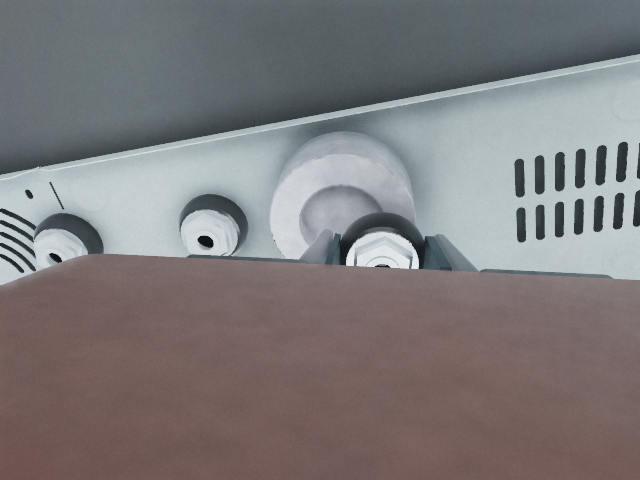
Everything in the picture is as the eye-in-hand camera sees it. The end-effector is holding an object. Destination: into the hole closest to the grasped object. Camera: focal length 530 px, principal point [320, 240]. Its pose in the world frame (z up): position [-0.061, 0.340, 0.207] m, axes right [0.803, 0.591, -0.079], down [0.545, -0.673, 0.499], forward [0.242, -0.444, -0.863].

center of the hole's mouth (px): [341, 224]
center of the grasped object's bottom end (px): [382, 251]
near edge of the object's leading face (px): [383, 212]
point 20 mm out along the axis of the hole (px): [339, 252]
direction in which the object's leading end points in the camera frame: [0.10, -0.45, 0.89]
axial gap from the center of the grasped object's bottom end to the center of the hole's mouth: 14.3 mm
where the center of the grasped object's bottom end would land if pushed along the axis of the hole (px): [381, 231]
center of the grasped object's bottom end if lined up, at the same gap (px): [340, 243]
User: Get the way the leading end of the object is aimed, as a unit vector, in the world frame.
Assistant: [0.05, -0.03, -1.00]
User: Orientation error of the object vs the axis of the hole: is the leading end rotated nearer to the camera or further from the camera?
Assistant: further
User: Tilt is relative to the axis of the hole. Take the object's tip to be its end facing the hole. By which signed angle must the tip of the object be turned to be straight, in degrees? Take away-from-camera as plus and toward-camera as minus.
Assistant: -3°
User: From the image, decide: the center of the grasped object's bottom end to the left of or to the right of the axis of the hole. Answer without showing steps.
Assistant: right
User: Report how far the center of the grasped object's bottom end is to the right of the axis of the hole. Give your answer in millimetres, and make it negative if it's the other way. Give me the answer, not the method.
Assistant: 14.6
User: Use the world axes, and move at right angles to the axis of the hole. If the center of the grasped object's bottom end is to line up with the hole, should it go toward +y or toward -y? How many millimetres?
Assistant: -y, 6.8 mm
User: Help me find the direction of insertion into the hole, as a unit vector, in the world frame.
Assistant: [0.00, 0.00, -1.00]
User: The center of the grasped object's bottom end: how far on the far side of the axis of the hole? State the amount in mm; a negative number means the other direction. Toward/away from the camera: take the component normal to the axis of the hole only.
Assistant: 2.7
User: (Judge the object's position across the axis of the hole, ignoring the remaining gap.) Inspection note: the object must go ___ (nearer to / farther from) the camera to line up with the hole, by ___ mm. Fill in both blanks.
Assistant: Nearer to, 2.7 mm
